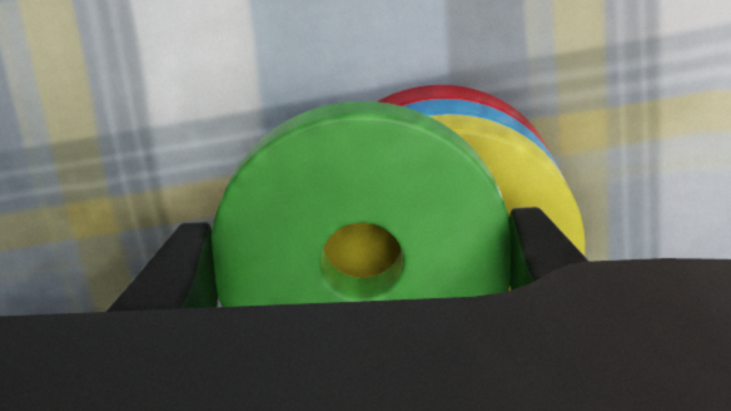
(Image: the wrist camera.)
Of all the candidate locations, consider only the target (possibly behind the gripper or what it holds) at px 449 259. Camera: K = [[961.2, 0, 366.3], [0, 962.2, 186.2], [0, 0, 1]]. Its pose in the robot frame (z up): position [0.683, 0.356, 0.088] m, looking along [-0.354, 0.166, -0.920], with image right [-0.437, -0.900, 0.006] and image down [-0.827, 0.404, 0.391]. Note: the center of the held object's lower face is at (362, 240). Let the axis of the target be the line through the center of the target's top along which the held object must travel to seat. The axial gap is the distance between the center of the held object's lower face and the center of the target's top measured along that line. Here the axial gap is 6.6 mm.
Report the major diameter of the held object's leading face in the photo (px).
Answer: 290 px
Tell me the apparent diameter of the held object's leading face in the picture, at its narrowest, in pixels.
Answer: 266 px
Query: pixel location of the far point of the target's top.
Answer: (458, 375)
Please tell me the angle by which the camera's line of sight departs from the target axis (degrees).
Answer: 28 deg
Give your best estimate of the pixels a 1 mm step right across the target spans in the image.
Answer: 6.2
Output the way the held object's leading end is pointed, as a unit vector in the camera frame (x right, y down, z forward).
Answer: [0.00, -0.34, 0.94]
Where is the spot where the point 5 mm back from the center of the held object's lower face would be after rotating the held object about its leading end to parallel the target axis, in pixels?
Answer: (362, 255)
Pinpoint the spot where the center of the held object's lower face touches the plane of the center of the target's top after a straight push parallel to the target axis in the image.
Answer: (362, 222)
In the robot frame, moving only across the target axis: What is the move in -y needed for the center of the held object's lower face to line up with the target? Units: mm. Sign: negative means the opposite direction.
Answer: 9.6
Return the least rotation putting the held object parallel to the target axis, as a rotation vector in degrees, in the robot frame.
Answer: [-1, -3, 0]
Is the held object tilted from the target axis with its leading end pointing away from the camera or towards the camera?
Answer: Away
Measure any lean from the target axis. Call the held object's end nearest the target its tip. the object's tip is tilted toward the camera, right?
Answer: no
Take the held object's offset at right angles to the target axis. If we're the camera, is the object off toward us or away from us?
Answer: toward us
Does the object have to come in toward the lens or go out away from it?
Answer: out
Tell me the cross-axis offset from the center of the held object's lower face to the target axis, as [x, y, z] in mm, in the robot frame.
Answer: [-12.0, -9.6, 0.0]
